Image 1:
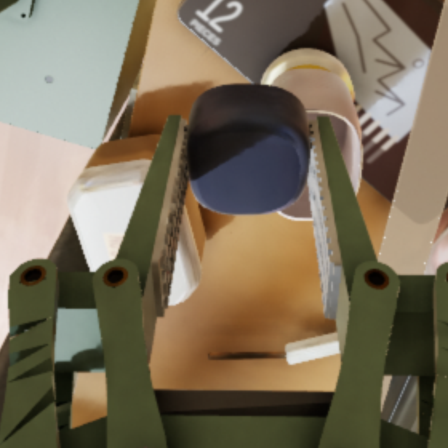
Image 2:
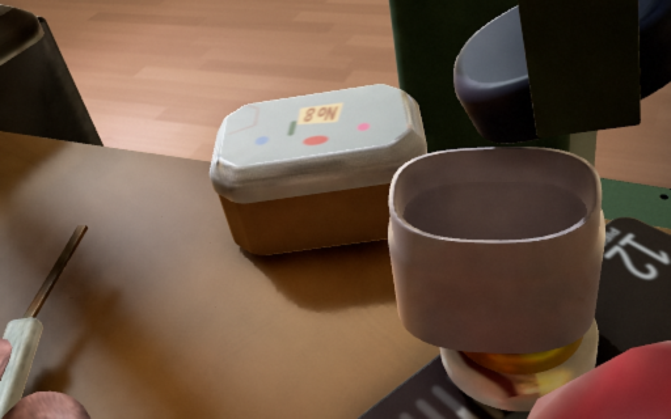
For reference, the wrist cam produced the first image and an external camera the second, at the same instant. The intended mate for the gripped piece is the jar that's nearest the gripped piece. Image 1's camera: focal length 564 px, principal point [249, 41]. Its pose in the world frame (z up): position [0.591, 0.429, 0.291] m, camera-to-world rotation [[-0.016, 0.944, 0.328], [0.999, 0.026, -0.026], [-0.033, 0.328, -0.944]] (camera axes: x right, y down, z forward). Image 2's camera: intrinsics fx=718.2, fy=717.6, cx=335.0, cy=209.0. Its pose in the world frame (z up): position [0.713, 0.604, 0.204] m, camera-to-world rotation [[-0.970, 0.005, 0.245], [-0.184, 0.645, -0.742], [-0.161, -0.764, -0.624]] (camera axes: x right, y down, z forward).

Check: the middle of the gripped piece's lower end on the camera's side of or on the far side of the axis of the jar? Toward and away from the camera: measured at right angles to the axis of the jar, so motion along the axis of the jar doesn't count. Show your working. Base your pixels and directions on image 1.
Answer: Image 1: leading end at [248, 136], jar at [314, 166]
Image 2: leading end at [579, 75], jar at [491, 191]
Let g be the gap along the axis, d the offset away from image 1's camera, and s the offset to the right in image 1
s ≈ -25.7 mm
In image 1 it looks -14.0 mm out along the axis: 0.53 g + 0.85 d + 0.08 s = -14.0
In image 2 it looks 30.4 mm out along the axis: 0.78 g - 0.02 d - 0.62 s = 30.4
Solving: g = 17.9 mm, d = -25.2 mm
Answer: camera's side

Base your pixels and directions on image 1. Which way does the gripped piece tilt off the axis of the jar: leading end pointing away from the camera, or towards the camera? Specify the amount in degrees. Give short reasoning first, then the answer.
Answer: If it were straight, the gripped piece would be seen about 29° from end-on
It's seen about 53° from end-on
Its rear end leans 53 - 29 = 24° away from the camera, so its leading end points towards the camera
Answer: towards, 24 degrees

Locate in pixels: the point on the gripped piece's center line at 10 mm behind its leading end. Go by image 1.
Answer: [249, 158]

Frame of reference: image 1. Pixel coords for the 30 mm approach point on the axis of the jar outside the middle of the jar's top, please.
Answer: [320, 209]

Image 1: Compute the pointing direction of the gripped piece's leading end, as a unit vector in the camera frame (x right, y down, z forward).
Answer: [-0.01, -0.68, 0.73]

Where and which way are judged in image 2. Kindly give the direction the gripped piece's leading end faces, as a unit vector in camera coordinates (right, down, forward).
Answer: [0.55, 0.67, 0.50]

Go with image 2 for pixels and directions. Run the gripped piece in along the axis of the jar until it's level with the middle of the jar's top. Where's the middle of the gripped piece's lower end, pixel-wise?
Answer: [576, 130]

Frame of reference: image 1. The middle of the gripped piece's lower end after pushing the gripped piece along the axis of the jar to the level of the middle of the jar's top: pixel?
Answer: [250, 115]
